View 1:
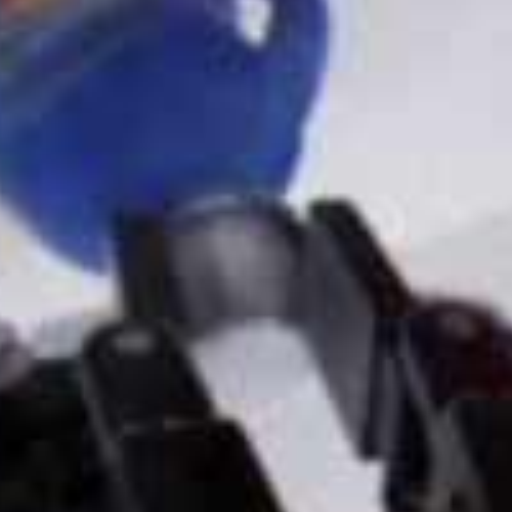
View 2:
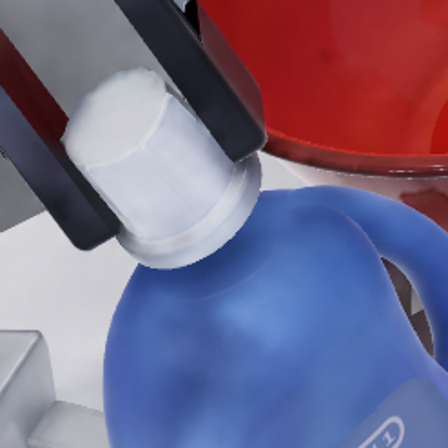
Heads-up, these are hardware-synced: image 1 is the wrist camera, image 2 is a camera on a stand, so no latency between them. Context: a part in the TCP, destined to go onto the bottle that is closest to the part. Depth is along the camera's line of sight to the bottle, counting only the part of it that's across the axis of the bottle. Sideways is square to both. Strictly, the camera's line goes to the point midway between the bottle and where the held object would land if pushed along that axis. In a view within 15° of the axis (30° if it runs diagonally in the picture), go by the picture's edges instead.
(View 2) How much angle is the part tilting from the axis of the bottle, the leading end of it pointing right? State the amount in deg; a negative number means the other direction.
14
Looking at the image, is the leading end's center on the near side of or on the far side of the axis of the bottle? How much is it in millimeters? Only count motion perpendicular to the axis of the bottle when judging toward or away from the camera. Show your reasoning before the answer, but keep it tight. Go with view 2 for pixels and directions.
View 2: leading end at (193, 202), bottle at (212, 249)
View 1: leading end at (221, 249), bottle at (193, 200)
Let g be the gap along the axis, d the offset away from view 2's camera, and s the offset to the right in view 2
s ≈ 0.3 mm
In view 2 it looks 8.0 mm out along the axis: 0.82 g + 0.57 d = 8.0
In view 1 it looks 8.6 mm out along the axis: 0.6 g - 0.72 d + 0.34 s = 8.6
Solving: g = 11.4 mm, d = -2.3 mm
Answer: near side, 2.3 mm
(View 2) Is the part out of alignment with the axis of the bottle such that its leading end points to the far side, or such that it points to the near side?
far side
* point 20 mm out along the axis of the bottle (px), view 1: (240, 268)
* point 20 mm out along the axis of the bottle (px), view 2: (170, 154)
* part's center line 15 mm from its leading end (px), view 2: (143, 148)
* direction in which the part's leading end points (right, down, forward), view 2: [0.49, 0.57, 0.66]
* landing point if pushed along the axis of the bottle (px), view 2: (217, 255)
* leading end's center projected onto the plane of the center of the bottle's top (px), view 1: (195, 212)
